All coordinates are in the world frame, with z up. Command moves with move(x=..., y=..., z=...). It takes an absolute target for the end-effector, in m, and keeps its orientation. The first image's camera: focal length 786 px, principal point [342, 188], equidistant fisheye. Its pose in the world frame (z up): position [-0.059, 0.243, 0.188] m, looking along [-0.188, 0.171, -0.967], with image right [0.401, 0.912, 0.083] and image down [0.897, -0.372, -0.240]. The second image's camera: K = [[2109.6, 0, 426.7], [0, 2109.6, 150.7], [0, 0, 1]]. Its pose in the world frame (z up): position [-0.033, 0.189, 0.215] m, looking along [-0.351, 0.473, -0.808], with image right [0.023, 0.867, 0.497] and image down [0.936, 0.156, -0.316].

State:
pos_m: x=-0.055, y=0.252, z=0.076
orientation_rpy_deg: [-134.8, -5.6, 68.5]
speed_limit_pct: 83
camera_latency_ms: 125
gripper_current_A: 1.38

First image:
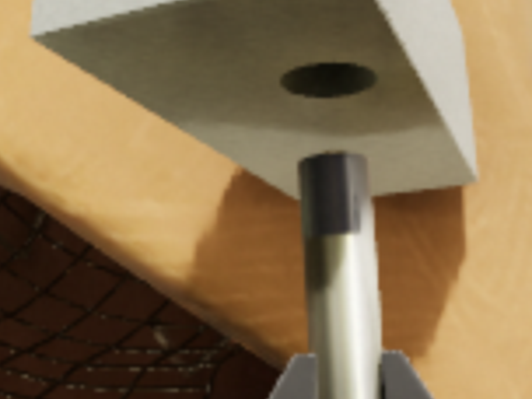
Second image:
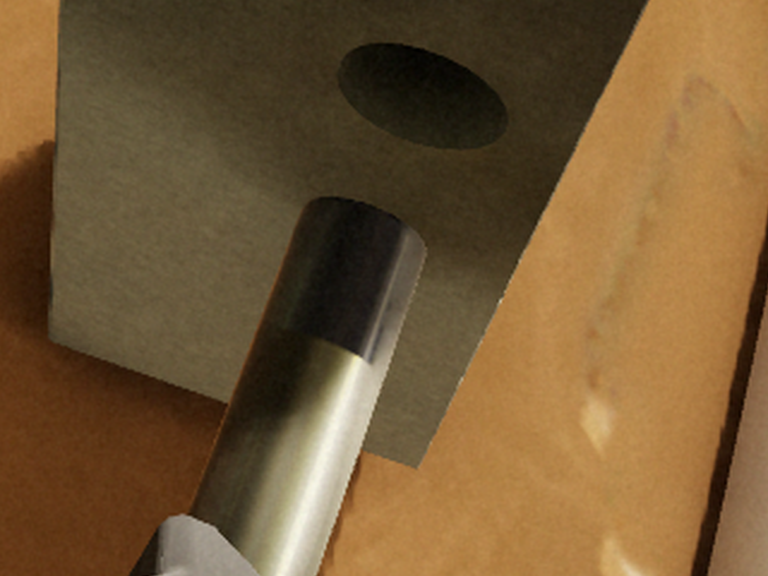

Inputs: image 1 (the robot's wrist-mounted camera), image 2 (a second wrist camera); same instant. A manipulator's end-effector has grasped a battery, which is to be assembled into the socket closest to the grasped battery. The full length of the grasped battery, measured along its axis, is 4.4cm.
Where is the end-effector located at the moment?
x=-0.055, y=0.252, z=0.076
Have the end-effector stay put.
move(x=-0.055, y=0.252, z=0.076)
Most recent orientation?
[-134.8, -5.6, 68.5]
